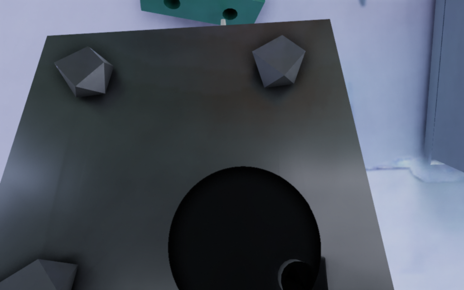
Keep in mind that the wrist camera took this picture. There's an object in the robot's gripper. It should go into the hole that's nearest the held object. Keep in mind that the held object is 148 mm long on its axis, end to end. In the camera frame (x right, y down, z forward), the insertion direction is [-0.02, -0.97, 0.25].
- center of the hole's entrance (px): (230, 14)
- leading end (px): (223, 20)
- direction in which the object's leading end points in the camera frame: [-0.04, -1.00, 0.02]
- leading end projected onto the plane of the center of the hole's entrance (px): (223, 14)
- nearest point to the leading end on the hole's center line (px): (230, 20)
